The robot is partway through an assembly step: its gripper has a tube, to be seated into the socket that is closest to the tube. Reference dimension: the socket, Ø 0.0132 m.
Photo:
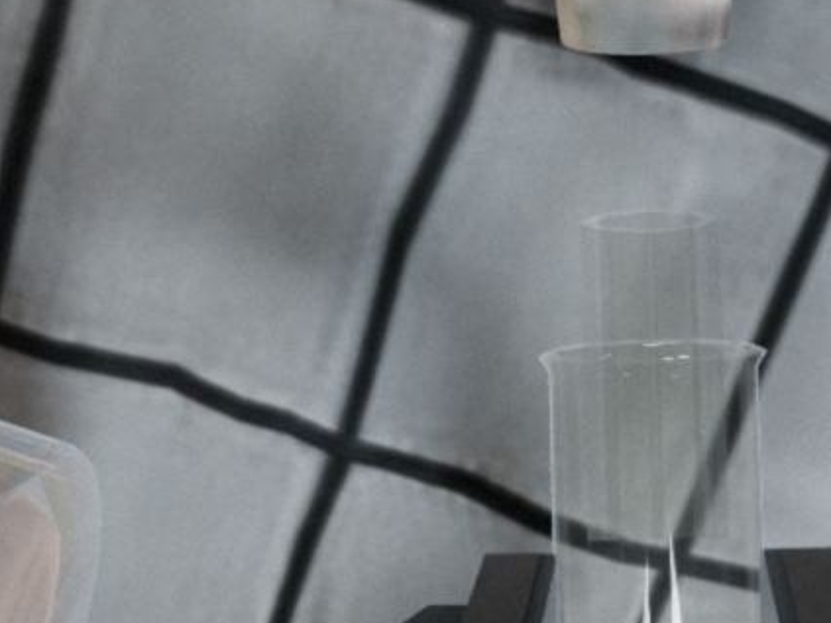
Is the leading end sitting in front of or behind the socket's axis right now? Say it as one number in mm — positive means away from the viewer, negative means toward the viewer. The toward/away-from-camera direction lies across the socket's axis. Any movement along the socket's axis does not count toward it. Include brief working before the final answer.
Leading end at (649, 220), socket at (644, 43)
Gap along the axis ≈ 16.8 mm
Pushed straight in, it lands at (646, 39)
Its miss has a component of 3.4 px away from the viewer
Scale that way ≈ 1.57 px/mm
Offset = 3.4 / 1.57 = 2.2 mm
Answer: 2.2
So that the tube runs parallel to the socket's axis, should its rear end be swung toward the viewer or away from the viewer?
Away
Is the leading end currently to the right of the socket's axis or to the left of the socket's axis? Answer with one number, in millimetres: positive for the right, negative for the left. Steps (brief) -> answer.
Leading end at (649, 220), socket at (644, 43)
Gap along the axis ≈ 16.8 mm
Pushed straight in, it lands at (646, 39)
Its miss has a component of 2.2 px to the right
Scale that way ≈ 11.17 px/mm
Offset = 2.2 / 11.17 = 0.2 mm
Answer: 0.2
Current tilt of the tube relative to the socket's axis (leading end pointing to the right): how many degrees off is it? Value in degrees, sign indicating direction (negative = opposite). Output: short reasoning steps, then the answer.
Leading end at (649, 220)
30 mm back along its center line: (658, 545)
If it were straight, that would be at (653, 516)
The difference has a component of 4.5 px to the right
At about 10.54 px/mm, that's 4.5 / 10.54 = 0.4 mm
Its rear end leans asin(0.4 / 30) = 1° that way, so its leading end points to the left
Answer: -1
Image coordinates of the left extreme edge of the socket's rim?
(568, 44)
